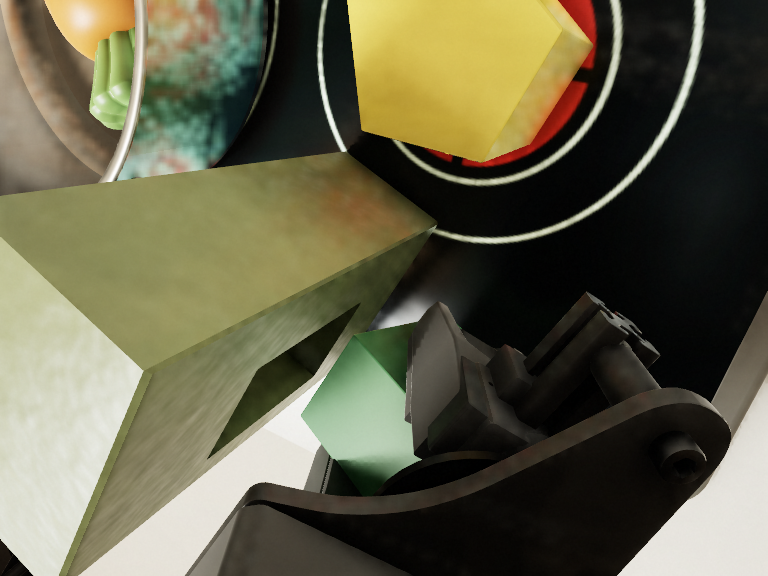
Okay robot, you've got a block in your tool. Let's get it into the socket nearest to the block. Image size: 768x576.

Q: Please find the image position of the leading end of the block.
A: (379, 361)
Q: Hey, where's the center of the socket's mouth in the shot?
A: (291, 373)
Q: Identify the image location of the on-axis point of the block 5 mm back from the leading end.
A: (392, 375)
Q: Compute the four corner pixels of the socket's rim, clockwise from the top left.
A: (257, 369), (362, 300), (313, 376), (206, 460)
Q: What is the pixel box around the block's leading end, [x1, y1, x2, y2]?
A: [298, 314, 448, 415]
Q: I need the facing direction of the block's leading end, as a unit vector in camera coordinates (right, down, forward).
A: [-0.63, -0.65, 0.42]
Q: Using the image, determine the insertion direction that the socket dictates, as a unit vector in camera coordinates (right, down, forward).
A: [-0.77, -0.62, 0.18]
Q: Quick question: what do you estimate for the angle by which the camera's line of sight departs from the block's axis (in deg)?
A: 71
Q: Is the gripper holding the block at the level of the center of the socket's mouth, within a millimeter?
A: No
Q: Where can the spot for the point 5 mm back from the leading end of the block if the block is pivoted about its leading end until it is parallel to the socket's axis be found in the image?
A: (394, 374)
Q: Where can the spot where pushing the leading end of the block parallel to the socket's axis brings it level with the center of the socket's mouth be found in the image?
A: (341, 329)
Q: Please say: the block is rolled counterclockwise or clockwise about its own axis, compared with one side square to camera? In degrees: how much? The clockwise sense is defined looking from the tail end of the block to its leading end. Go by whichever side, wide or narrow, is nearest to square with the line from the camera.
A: 34 degrees counterclockwise
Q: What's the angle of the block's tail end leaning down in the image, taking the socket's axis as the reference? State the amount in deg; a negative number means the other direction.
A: 9
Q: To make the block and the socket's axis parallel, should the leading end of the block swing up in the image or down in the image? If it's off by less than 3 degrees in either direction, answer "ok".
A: Down
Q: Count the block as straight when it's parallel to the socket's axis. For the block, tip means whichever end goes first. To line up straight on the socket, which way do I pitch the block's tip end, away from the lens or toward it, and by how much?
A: Toward the lens, 13°
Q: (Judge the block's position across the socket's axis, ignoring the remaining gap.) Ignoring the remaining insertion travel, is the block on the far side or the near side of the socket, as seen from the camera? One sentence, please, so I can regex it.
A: It is on the far side.
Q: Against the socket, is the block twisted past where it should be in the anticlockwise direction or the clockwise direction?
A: clockwise
